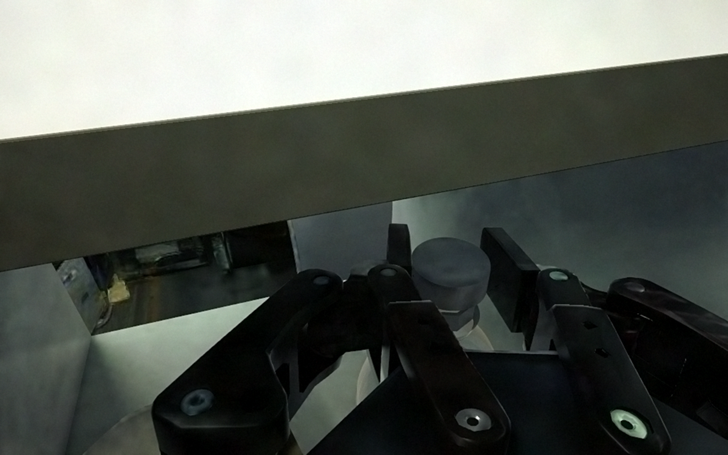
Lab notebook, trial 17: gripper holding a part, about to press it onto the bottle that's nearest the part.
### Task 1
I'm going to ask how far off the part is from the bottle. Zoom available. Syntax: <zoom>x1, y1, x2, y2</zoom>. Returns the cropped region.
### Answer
<zoom>390, 230, 530, 370</zoom>
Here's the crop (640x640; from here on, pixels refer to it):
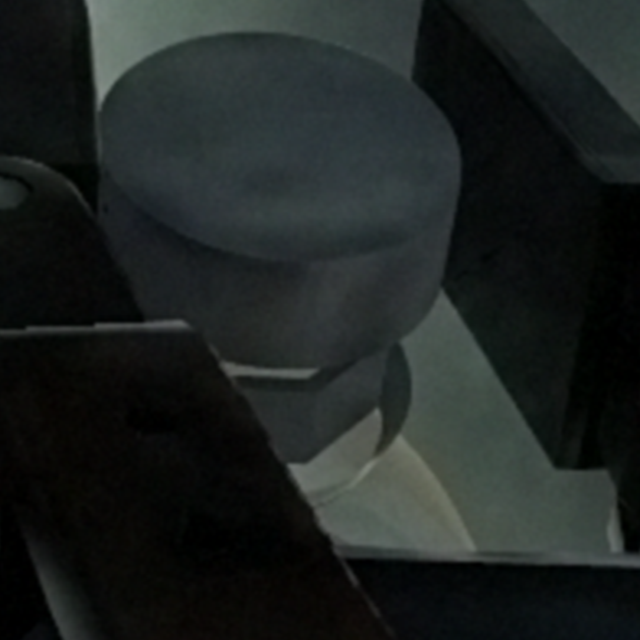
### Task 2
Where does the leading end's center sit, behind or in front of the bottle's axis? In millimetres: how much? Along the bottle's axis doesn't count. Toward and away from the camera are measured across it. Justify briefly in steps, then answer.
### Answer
Leading end at (262, 244), bottle at (246, 290)
Gap along the axis ≈ 1.3 mm
Pushed straight on, it lands at (260, 256)
Its miss has a component of 35.7 px away from the viewer
Scale that way ≈ 8.66 px/mm
Offset = 35.7 / 8.66 = 4.1 mm
Final answer: behind, 4.1 mm
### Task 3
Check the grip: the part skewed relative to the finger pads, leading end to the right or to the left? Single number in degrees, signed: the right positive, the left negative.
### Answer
2
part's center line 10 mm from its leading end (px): (275, 147)
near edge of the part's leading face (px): (246, 369)
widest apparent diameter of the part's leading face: 359 px
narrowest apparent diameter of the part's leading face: 234 px
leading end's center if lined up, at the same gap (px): (248, 278)
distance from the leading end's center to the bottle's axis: 4.2 mm
